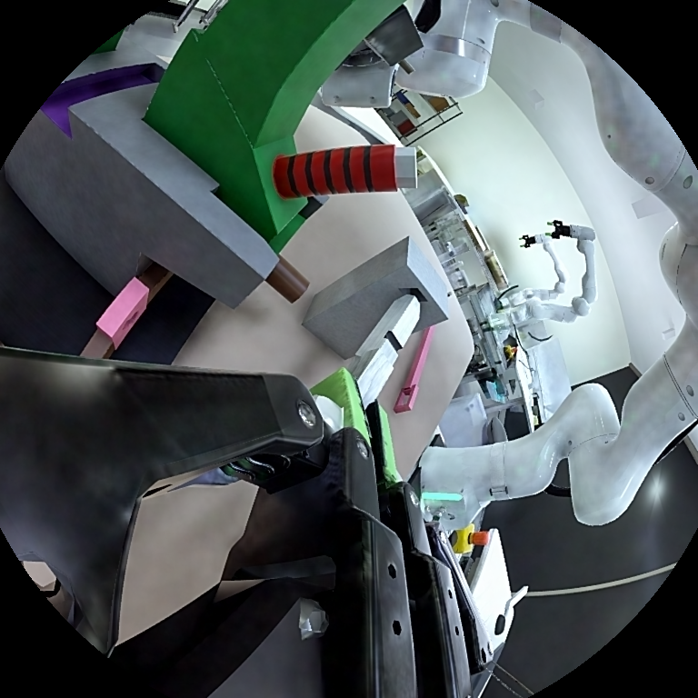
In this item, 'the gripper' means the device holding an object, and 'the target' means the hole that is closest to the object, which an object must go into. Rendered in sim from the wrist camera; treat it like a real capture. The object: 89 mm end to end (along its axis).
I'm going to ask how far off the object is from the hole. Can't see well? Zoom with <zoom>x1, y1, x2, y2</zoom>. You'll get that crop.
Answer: <zoom>350, 250, 460, 360</zoom>
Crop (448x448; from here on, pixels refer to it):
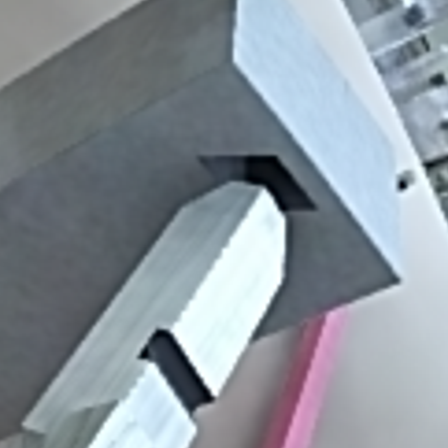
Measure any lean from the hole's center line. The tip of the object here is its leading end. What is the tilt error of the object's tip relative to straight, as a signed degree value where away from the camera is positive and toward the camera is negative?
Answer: +8°
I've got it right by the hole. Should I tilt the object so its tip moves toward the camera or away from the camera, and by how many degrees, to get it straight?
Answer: Tip toward the camera, 8°
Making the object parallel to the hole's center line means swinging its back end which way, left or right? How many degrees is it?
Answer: 16° right
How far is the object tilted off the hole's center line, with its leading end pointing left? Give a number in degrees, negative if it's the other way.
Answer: -16
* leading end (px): (259, 200)
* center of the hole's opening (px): (258, 183)
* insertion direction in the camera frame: [0.21, -0.77, 0.60]
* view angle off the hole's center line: 39°
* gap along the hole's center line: 3 mm
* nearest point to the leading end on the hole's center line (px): (257, 198)
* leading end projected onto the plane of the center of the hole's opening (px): (260, 186)
